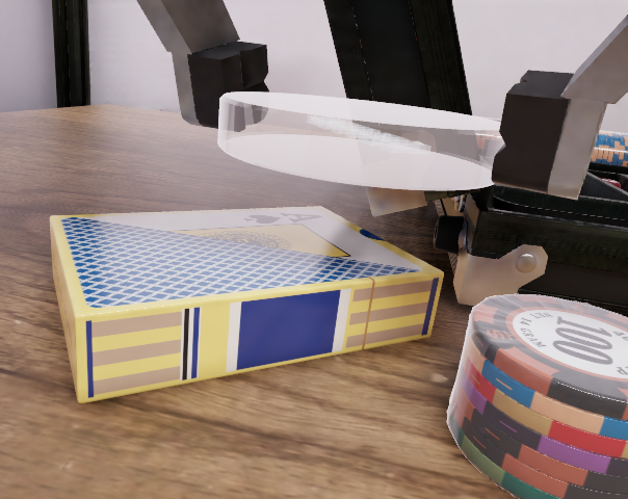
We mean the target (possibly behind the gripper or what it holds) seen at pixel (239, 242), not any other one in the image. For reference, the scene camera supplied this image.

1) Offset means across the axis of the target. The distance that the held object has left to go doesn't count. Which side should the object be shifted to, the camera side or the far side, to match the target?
The far side, 21 mm.
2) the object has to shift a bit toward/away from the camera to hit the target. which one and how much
away, 21 mm
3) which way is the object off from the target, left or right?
right
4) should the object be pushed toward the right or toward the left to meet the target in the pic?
toward the left
